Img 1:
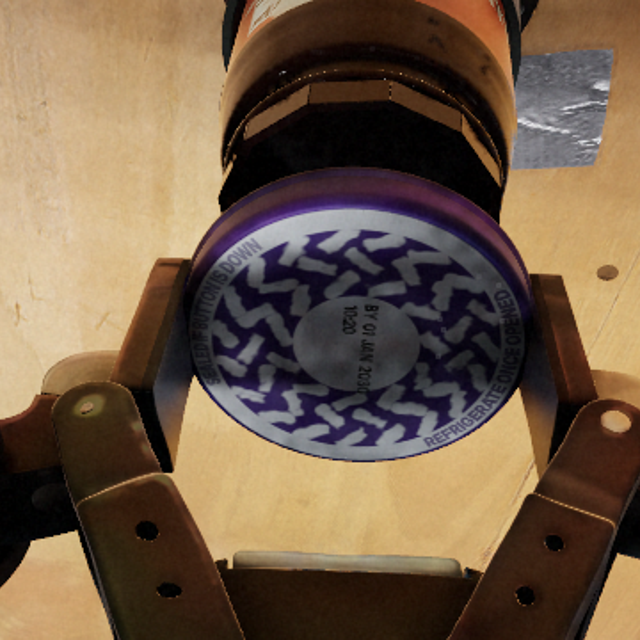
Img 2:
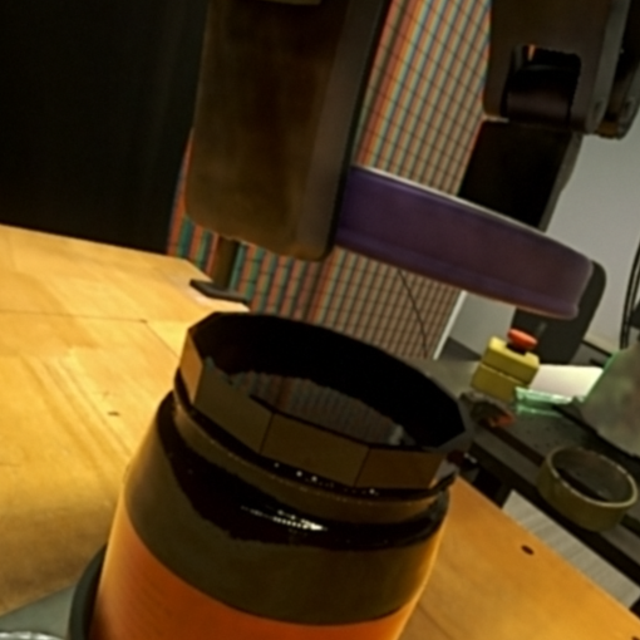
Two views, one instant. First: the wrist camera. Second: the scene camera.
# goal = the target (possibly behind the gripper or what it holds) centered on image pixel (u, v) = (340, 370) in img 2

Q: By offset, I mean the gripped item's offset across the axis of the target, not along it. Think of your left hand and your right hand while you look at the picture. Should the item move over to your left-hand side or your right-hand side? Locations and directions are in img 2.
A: It should move over to the left-hand side.

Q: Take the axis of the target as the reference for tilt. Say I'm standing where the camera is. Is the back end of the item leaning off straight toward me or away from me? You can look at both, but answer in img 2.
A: Away

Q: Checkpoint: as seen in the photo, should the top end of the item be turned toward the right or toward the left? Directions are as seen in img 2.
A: right

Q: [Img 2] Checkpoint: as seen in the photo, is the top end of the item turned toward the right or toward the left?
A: left

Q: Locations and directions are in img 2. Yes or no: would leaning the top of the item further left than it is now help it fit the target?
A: no
